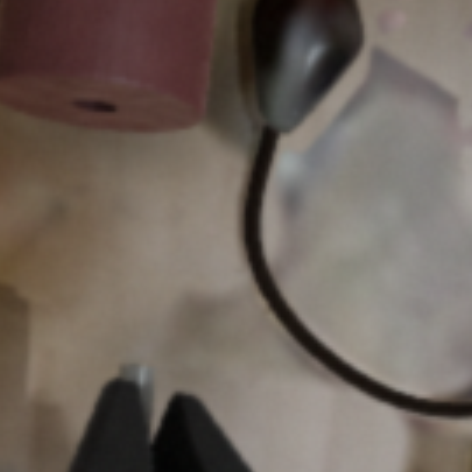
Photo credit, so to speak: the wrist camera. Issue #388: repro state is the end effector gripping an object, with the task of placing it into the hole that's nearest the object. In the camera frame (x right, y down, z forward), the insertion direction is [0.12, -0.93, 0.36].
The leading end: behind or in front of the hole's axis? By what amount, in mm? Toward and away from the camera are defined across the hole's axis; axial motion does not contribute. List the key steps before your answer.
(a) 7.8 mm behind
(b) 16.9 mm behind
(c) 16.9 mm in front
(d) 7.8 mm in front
Leading end at [137, 365], hole at [94, 106]
Gap along the axis ≈ 31.9 mm
Pushed straight in, it lands at [170, 101]
Its miss has a component of 14.6 px toward the viewer
Scale that way ≈ 1.87 px/mm
Offset = 14.6 / 1.87 = 7.8 mm
=> d

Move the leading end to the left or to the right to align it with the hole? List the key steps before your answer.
Leading end at [137, 365], hole at [94, 106]
Gap along the axis ≈ 31.9 mm
Pushed straight in, it lands at [170, 101]
Its miss has a component of 75.1 px to the right
Scale that way ≈ 8.13 px/mm
Offset = 75.1 / 8.13 = 9.2 mm
=> left
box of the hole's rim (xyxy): [70, 99, 117, 112]
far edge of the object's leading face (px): [137, 365]
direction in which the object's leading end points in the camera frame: [0.09, -0.95, 0.31]
